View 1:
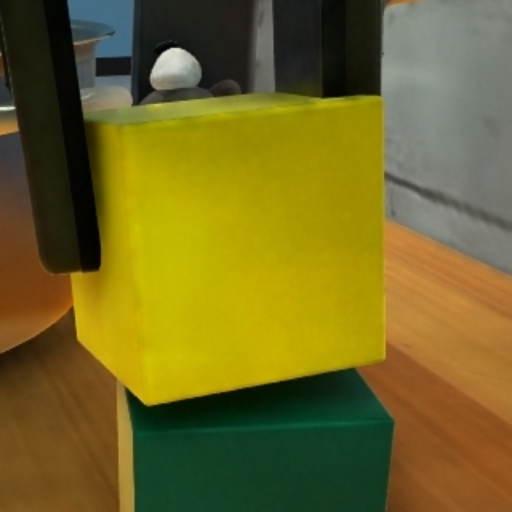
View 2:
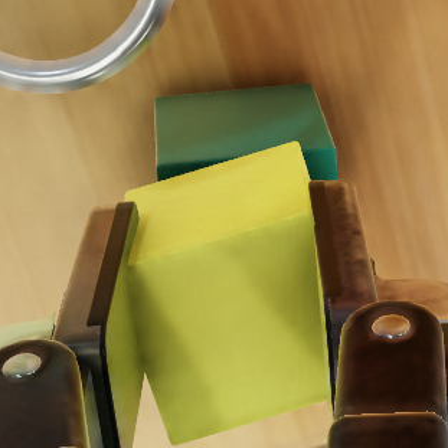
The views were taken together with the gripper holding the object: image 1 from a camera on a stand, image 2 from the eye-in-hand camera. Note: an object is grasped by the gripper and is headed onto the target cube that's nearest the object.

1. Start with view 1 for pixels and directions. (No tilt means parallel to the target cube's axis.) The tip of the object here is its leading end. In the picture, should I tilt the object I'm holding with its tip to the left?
Yes

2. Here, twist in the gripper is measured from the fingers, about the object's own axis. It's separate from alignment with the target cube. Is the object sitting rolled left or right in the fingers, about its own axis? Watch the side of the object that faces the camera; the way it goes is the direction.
Right

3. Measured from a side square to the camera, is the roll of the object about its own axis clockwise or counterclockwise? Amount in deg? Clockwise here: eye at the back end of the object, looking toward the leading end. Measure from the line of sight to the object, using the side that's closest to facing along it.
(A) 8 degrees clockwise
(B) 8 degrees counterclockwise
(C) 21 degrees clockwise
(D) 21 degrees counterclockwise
D

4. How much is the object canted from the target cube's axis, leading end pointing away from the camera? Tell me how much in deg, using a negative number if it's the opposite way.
-5

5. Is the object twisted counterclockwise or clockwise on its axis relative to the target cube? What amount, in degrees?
Counterclockwise, 13 degrees
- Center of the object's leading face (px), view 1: [220, 351]
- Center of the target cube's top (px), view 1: [241, 373]
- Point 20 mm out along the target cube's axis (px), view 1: [246, 214]
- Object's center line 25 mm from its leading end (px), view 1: [207, 143]
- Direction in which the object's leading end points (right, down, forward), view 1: [0.09, 0.95, 0.31]
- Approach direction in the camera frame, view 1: [0.02, 0.92, 0.39]
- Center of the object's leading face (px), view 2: [237, 244]
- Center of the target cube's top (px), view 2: [252, 237]
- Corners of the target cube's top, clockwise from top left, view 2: [155, 165], [337, 147], [343, 304], [169, 324]
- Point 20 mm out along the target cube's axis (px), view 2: [264, 303]
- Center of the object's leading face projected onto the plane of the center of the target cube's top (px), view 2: [235, 235]
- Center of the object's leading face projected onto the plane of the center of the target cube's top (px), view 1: [219, 372]

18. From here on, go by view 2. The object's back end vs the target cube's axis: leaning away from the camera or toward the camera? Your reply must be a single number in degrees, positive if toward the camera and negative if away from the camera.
6

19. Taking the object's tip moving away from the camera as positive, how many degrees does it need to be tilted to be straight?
-6°
